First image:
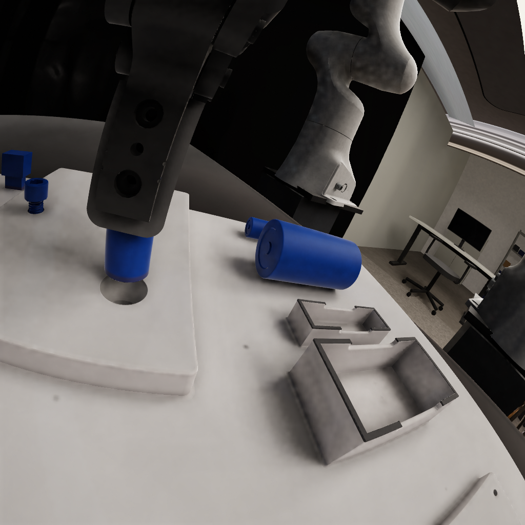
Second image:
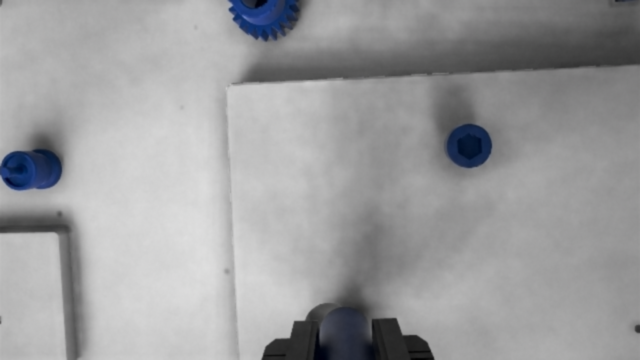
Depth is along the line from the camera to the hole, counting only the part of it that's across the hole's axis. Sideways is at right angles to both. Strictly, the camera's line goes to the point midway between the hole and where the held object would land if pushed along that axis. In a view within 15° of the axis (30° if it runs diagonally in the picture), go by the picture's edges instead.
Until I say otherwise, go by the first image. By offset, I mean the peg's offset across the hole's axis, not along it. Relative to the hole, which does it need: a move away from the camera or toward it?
toward
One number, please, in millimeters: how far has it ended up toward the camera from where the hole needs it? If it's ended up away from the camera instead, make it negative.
-5.3 mm
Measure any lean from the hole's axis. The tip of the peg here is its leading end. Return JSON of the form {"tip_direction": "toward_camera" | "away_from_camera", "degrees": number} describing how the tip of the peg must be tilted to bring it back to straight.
{"tip_direction": "away_from_camera", "degrees": 4.6}
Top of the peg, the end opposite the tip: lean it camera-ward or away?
Camera-ward
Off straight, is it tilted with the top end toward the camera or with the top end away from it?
Top away
